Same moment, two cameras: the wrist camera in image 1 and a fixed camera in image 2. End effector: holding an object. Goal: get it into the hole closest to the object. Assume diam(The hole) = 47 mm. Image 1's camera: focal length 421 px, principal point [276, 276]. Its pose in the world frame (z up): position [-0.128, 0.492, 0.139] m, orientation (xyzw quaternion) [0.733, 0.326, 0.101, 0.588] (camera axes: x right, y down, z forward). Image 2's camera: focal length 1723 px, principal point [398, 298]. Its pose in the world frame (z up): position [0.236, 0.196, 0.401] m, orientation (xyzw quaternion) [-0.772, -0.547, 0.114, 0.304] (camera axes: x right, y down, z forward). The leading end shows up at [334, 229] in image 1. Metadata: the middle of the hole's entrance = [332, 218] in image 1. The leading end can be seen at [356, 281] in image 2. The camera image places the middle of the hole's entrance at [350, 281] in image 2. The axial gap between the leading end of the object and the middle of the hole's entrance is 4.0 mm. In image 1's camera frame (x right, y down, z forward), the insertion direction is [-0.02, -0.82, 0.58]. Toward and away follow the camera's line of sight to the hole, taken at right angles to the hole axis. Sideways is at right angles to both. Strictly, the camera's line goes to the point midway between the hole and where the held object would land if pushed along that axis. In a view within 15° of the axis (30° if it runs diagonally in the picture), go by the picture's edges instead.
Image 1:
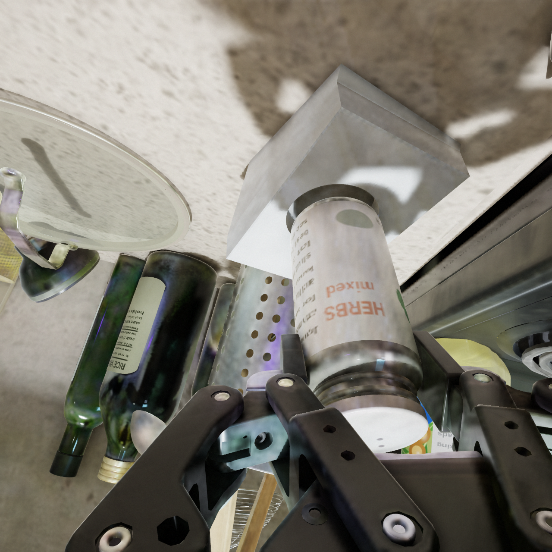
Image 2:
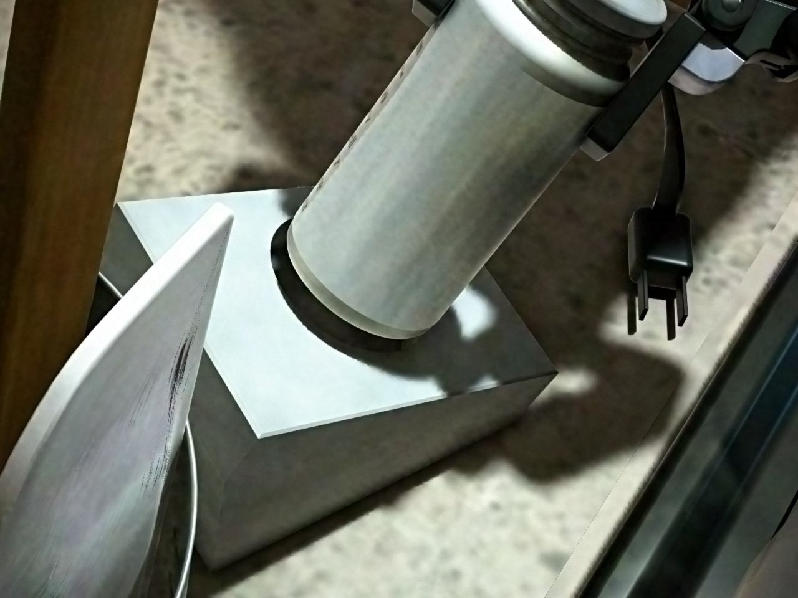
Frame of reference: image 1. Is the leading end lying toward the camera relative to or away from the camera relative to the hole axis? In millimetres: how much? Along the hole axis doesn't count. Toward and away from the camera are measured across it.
away, 3.8 mm
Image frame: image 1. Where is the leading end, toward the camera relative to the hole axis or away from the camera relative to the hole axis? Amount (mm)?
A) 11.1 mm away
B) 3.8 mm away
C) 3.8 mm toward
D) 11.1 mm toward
B
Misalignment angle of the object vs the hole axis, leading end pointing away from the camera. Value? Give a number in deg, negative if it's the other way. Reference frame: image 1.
7
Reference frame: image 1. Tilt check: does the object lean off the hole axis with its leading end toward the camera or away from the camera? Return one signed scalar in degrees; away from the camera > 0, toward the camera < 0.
7
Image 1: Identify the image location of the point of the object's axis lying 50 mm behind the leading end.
[347, 306]
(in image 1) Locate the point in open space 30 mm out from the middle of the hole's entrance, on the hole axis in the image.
[338, 266]
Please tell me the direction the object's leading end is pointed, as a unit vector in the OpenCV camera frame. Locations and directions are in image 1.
[-0.02, -0.74, 0.67]
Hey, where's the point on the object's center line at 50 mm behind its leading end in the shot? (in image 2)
[464, 140]
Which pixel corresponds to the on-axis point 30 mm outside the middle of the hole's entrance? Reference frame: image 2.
[407, 205]
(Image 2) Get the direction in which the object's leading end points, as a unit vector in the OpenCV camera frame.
[-0.54, 0.69, 0.49]
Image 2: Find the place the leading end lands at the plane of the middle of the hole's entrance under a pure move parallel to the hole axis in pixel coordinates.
[348, 291]
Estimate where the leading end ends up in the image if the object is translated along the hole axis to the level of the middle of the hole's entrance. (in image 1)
[333, 223]
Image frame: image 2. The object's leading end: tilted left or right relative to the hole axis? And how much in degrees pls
0°
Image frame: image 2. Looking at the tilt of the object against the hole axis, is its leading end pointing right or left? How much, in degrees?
0°
